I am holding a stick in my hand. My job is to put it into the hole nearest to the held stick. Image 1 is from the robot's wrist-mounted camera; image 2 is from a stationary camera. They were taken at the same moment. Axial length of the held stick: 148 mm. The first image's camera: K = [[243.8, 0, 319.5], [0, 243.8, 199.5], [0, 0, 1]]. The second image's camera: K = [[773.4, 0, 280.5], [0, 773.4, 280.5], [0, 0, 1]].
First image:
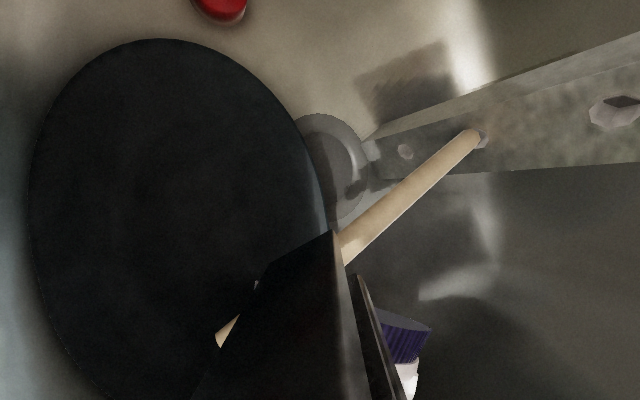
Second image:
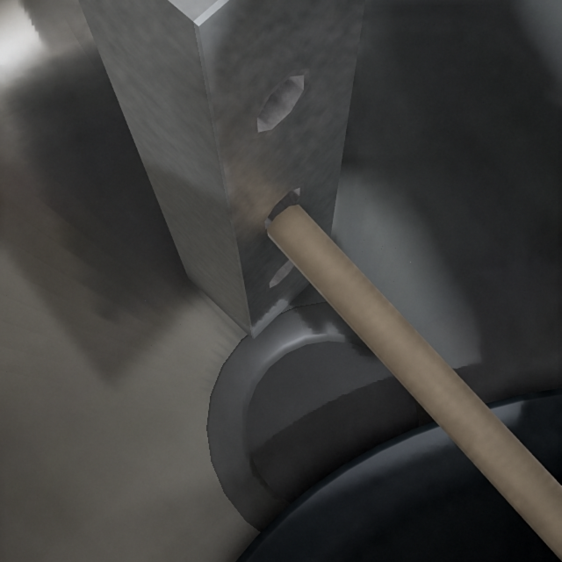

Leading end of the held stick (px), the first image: (469, 138)
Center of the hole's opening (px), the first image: (475, 138)
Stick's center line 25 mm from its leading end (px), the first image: (445, 159)
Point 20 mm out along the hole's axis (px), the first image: (456, 159)
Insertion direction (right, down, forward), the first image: [0.71, -0.62, 0.35]
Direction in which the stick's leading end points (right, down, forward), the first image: [0.74, -0.53, 0.42]
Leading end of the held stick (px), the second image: (283, 220)
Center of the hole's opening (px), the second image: (282, 208)
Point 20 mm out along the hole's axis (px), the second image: (342, 261)
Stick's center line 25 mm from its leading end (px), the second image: (349, 292)
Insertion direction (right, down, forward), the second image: [-0.72, -0.66, 0.22]
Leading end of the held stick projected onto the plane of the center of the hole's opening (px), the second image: (277, 215)
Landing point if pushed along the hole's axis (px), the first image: (471, 136)
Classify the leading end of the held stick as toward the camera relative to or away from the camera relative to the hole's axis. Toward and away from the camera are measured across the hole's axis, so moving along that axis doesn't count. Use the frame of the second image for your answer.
Away
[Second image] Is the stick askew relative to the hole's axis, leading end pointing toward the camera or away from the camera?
Away
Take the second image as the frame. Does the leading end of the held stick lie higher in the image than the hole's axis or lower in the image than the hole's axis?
Lower
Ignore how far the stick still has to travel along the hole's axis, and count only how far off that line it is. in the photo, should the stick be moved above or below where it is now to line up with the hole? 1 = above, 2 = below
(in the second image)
1
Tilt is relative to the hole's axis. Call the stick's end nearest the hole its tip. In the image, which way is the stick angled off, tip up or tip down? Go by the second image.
Tip up
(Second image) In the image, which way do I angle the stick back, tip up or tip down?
Tip down
